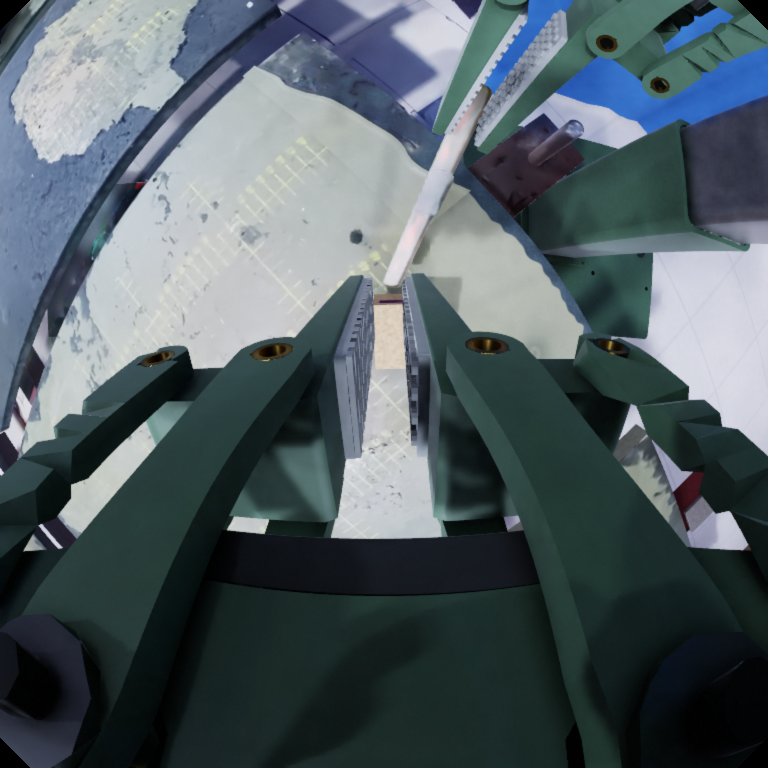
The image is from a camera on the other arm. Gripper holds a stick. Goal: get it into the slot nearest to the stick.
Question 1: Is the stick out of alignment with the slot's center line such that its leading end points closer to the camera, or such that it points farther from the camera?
Farther

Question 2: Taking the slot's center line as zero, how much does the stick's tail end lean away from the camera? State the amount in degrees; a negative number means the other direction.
-26

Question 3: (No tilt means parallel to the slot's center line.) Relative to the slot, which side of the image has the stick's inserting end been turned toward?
Left

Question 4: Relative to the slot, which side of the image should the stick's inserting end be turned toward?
Right

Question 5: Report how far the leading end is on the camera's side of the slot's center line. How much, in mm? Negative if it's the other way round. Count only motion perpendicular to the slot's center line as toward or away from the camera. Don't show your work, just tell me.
0.1

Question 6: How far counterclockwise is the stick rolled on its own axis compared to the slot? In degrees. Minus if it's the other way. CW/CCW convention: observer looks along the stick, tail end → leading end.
9
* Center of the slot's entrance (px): (391,301)
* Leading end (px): (390,286)
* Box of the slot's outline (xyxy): [379, 299, 402, 303]
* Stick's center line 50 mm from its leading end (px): (420,217)
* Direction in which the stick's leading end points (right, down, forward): [-0.30, 0.53, 0.80]
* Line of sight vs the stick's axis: 52 degrees
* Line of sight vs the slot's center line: 72 degrees
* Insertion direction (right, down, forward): [0.04, 0.86, 0.52]
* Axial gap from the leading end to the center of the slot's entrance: 9.2 mm
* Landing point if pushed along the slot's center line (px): (390,301)
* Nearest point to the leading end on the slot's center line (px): (390,286)
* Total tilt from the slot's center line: 32 degrees
